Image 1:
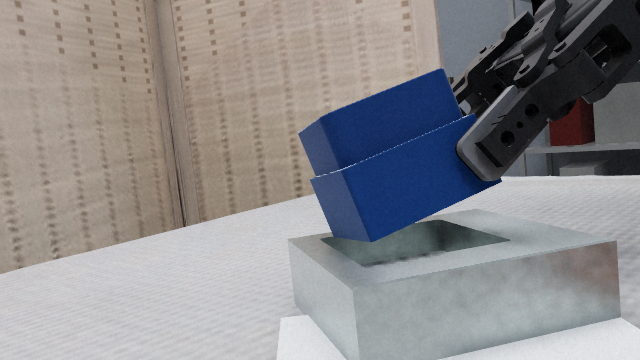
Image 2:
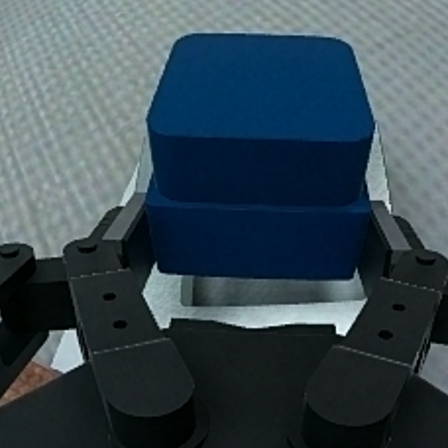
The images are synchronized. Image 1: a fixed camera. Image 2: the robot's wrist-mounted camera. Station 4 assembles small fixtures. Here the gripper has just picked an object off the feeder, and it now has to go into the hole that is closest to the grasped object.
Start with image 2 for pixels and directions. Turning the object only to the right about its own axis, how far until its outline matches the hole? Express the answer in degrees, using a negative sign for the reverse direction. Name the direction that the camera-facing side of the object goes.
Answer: 0.4
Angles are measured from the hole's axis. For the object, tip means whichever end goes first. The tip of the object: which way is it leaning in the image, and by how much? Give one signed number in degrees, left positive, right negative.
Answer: 10.5°
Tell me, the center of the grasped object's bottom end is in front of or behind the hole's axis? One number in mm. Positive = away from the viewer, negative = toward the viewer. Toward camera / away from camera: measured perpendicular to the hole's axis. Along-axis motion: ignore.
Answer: -1
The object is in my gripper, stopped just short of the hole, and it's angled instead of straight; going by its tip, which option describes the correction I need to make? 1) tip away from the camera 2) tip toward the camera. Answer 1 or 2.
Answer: 1
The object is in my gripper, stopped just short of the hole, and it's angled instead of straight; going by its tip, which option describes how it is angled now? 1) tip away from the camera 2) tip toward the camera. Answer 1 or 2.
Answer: 2
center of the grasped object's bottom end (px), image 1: (411, 211)
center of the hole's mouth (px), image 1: (407, 239)
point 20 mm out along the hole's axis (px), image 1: (403, 197)
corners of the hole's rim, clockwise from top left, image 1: (318, 238), (439, 219), (512, 240), (363, 267)
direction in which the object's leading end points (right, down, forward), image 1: [0.39, 0.92, 0.03]
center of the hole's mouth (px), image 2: (272, 221)
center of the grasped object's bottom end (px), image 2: (258, 208)
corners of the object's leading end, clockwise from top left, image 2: (183, 150), (337, 155), (354, 280), (156, 273)
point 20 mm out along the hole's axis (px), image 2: (266, 194)
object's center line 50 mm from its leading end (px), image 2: (261, 88)
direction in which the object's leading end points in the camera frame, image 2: [-0.01, 0.78, 0.62]
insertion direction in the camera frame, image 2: [0.14, 0.59, 0.79]
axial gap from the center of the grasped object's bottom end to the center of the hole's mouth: 14 mm
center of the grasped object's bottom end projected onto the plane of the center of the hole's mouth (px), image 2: (262, 225)
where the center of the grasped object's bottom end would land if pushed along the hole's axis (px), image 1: (413, 240)
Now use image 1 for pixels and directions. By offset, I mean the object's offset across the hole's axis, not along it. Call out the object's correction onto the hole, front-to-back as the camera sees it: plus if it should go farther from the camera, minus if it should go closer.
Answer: +3 mm
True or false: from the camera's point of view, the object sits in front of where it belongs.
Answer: True
